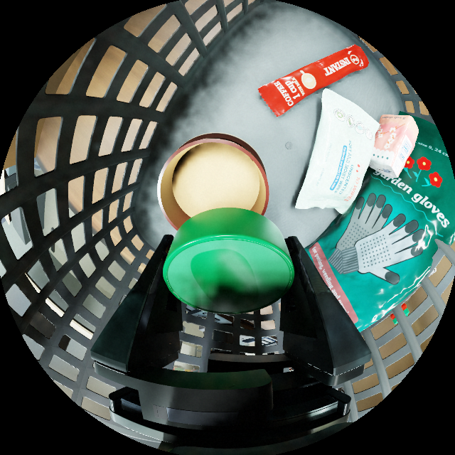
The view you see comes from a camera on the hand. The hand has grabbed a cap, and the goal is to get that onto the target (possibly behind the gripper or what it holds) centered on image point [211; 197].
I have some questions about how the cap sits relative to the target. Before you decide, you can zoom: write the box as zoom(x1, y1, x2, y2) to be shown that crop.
zoom(70, 60, 350, 340)
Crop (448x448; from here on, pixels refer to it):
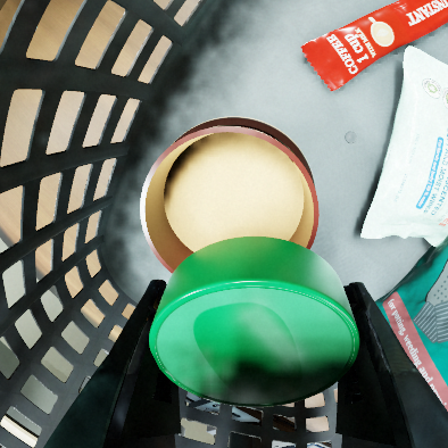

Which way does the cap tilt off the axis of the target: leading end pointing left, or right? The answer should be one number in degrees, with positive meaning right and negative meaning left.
-0.6

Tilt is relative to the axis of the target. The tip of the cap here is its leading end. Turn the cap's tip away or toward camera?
away

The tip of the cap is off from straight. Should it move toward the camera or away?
away

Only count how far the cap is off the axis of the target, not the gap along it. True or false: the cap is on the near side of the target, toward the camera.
False

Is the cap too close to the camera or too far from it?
Too far
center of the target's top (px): (226, 220)
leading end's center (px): (254, 318)
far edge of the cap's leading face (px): (246, 368)
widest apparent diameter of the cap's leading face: 181 px
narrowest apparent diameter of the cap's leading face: 132 px
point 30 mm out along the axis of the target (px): (211, 271)
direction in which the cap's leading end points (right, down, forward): [0.02, -0.57, 0.82]
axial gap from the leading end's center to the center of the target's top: 6.9 mm
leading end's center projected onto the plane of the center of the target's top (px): (254, 306)
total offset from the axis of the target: 36.0 mm
